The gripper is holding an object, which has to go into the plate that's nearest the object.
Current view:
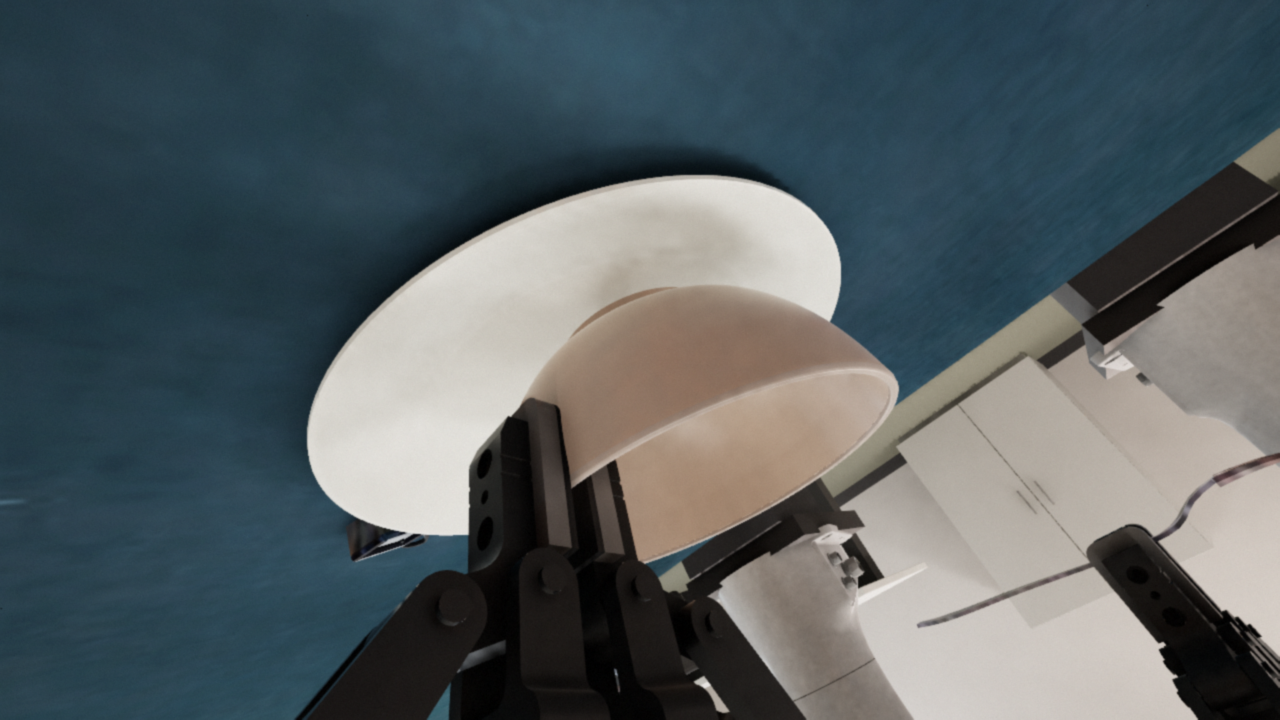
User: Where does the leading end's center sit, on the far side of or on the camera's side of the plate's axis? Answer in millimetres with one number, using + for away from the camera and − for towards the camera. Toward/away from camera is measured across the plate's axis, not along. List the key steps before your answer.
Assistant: Leading end at [636, 342], plate at [607, 403]
Gap along the axis ≈ 3.9 mm
Pushed straight in, it lands at [632, 334]
Its miss has a component of 51.3 px towards the camera
Scale that way ≈ 1.37 px/mm
Offset = 51.3 / 1.37 = 37.4 mm
Final answer: -37.4
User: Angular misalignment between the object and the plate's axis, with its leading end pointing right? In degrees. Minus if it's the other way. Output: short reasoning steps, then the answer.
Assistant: Leading end at [636, 342]
50 mm back along its center line: [699, 474]
If it were straight, that would be at [704, 470]
The difference has a component of 5.5 px left
At about 3.4 px/mm, that's 5.5 / 3.4 = 1.6 mm
Its tail end leans asin(1.6 / 50) = 2° that way, so its leading end points right
Final answer: 2
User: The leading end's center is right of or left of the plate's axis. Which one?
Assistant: right
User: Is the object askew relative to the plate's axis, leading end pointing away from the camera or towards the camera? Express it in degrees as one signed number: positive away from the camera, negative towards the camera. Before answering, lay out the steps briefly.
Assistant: If it were straight, the object would be seen about 58° from end-on
It's seen about 59° from end-on
Its tail end leans 59 - 58 = 1° away from the camera, so its leading end points towards the camera
Final answer: -1
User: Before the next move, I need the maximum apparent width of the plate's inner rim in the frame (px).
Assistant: 536 px
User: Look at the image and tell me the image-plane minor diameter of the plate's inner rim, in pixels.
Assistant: 269 px
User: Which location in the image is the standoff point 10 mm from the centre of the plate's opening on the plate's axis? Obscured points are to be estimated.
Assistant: [617, 424]
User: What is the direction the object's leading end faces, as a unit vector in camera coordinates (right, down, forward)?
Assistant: [-0.38, -0.79, 0.49]
